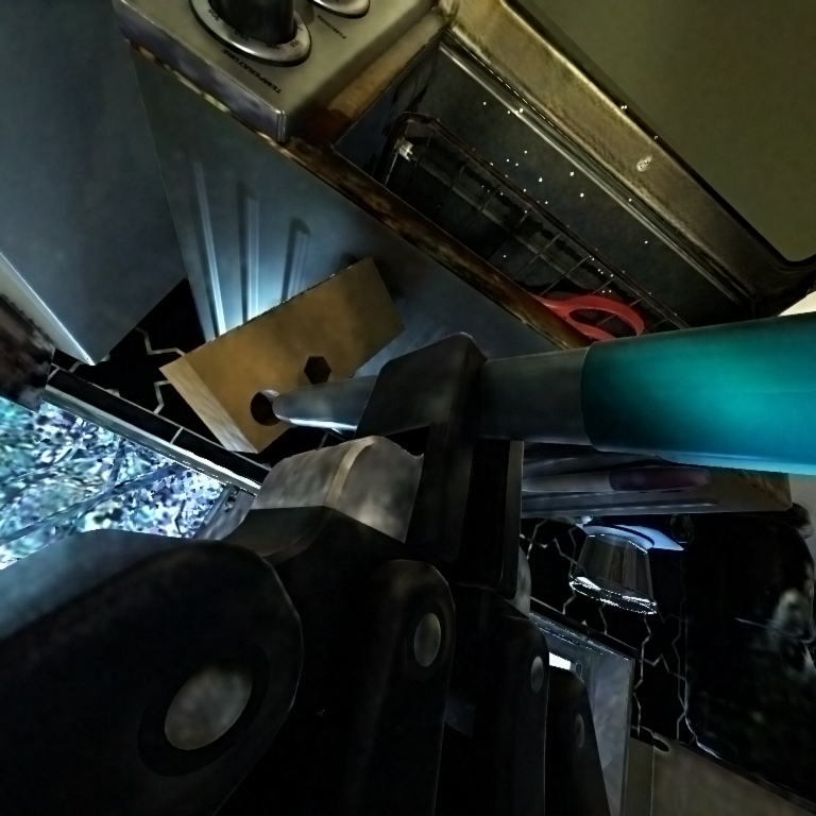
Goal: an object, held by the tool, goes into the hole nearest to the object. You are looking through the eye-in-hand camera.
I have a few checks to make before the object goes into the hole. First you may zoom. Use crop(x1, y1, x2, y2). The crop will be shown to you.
crop(200, 320, 390, 510)
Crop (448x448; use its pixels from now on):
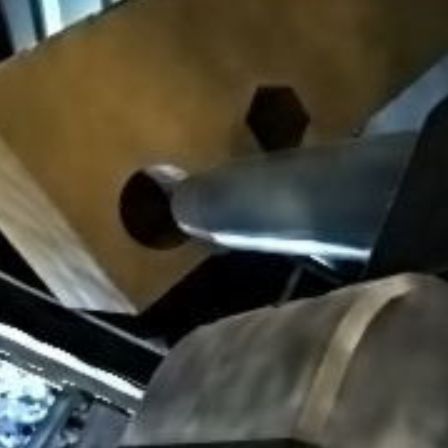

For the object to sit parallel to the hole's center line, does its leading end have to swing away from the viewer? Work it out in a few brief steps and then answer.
If it were straight, the object would be seen about 28° from end-on
It's seen about 26° from end-on
Its tail end leans 28 - 26 = 2° toward the viewer, so its leading end points away from the viewer
=> no

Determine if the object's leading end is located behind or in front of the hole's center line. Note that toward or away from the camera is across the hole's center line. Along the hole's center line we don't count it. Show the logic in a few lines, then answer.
Leading end at (200, 204), hole at (162, 207)
Gap along the axis ≈ 15.5 mm
Pushed straight in, it lands at (152, 208)
Its miss has a component of 9.8 px toward the viewer
Scale that way ≈ 6.11 px/mm
Offset = 9.8 / 6.11 = 1.6 mm
=> in front

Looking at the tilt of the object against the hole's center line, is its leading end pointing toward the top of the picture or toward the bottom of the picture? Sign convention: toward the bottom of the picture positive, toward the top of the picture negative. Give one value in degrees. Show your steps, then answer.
Leading end at (200, 204)
30 mm back along its center line: (315, 200)
If it were straight, that would be at (322, 193)
The difference has a component of 6.2 px toward the bottom of the picture
At about 8.27 px/mm, that's 6.2 / 8.27 = 0.7 mm
Its tail end leans asin(0.7 / 30) = 1° that way, so its leading end points toward the top of the picture
=> -1
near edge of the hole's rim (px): (119, 211)
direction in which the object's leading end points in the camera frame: [-0.71, 0.01, 0.70]
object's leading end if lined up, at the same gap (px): (210, 202)
